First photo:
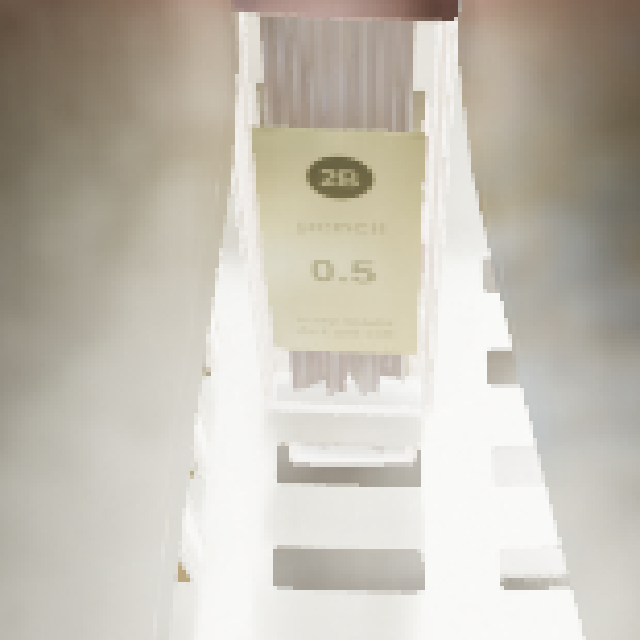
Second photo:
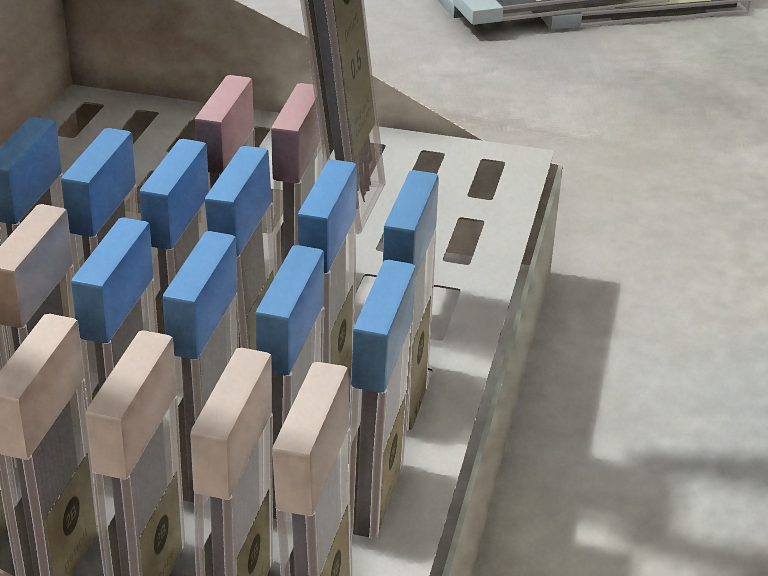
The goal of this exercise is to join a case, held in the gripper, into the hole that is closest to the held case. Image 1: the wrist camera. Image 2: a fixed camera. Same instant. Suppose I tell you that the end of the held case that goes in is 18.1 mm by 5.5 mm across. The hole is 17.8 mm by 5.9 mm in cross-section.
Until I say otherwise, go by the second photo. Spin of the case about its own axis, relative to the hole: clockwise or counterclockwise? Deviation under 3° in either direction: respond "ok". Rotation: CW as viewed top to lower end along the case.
ok
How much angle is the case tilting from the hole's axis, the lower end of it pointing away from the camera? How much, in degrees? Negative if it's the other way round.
-1
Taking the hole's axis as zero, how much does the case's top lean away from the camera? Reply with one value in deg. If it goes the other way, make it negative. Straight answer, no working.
1
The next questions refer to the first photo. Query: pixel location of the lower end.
(348, 396)
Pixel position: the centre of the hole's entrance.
(348, 465)
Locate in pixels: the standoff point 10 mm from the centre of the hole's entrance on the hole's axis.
(347, 440)
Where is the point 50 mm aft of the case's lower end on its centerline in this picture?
(339, 106)
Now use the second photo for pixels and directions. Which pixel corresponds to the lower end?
(360, 209)
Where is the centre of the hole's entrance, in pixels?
(367, 300)
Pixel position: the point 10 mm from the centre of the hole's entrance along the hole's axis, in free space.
(368, 257)
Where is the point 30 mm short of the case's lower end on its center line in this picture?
(341, 61)
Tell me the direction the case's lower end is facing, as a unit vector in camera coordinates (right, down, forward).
[0.10, 0.82, 0.56]
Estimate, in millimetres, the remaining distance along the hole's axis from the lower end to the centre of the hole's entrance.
20.4 mm
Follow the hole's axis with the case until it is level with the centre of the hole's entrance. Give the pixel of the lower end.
(358, 298)
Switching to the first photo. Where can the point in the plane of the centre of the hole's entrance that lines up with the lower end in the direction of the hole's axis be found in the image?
(349, 452)
